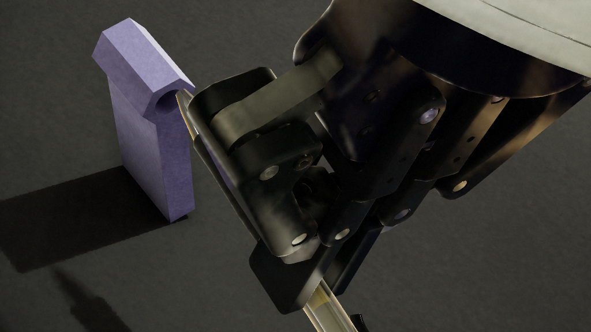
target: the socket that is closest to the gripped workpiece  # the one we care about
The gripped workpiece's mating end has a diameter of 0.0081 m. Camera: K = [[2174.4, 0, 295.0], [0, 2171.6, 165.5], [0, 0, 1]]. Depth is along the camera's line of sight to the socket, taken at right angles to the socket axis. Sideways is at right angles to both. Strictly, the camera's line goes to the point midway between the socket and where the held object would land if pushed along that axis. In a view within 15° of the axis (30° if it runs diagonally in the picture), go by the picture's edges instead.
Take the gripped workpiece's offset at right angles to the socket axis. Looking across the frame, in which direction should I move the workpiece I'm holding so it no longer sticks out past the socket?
To the left.

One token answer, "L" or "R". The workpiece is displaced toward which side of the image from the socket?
R

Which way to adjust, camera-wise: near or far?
Far.

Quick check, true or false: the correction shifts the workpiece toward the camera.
False

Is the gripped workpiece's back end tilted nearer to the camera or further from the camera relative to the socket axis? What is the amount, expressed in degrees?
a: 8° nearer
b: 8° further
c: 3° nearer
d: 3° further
b

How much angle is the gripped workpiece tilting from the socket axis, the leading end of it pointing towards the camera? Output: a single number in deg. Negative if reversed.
8

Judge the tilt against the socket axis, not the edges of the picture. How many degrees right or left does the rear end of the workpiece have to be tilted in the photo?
6° right.

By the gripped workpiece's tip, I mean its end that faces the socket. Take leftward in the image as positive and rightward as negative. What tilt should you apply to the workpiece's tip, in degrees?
6°

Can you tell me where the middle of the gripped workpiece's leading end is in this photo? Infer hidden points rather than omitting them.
(180, 92)

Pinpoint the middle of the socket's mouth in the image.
(168, 102)

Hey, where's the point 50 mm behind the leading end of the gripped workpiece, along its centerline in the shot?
(264, 219)

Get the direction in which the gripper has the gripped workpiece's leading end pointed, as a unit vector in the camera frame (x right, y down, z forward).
[-0.52, -0.77, 0.38]

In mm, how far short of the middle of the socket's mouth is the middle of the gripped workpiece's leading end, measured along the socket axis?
1.1 mm

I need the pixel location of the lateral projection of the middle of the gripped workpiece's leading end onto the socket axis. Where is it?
(170, 104)

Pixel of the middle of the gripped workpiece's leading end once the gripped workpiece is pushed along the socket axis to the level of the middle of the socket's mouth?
(178, 90)

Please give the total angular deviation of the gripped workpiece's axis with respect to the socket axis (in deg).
10°
